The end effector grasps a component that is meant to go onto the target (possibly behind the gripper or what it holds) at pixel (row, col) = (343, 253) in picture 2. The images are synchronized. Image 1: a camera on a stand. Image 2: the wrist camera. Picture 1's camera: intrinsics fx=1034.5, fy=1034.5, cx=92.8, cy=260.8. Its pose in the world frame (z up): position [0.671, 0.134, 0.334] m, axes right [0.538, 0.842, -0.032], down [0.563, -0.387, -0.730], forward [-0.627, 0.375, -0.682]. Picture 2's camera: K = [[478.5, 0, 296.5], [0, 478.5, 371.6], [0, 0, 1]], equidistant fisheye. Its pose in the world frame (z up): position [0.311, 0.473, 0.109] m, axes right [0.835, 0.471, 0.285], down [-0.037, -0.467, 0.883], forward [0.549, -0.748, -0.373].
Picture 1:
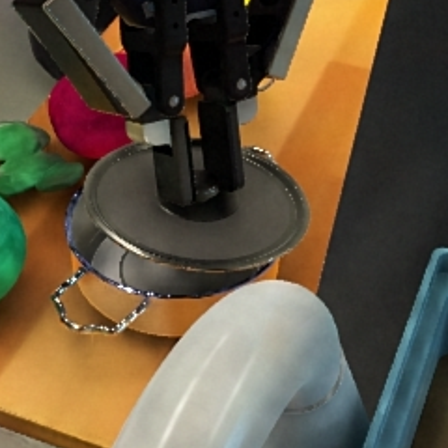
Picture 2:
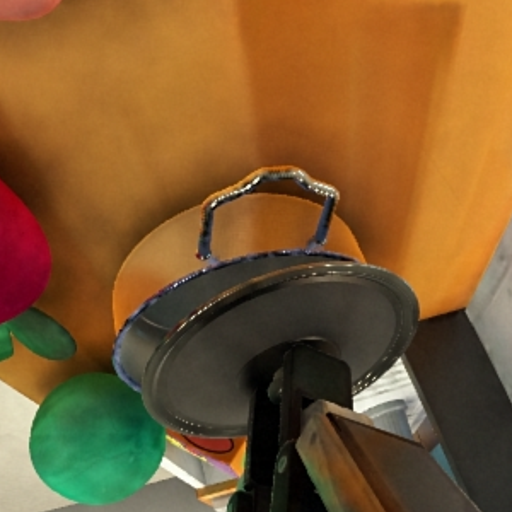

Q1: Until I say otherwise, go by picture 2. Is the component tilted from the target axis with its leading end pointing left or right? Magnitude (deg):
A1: 3 deg left

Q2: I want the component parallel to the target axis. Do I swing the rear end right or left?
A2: left

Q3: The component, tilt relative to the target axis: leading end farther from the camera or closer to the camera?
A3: farther

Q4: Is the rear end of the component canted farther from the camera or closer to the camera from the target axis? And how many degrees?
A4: 6 deg closer
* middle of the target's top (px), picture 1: [175, 219]
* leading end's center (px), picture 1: [195, 202]
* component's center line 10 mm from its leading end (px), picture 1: [198, 183]
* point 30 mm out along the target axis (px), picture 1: [177, 166]
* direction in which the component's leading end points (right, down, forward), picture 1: [-0.06, 0.78, 0.63]
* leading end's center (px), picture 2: [285, 363]
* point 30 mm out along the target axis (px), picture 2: [276, 421]
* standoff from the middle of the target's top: 12 mm
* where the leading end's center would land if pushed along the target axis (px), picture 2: [276, 334]
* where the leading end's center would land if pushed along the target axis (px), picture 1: [194, 222]

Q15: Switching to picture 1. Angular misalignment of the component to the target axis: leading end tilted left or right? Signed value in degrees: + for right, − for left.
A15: -5
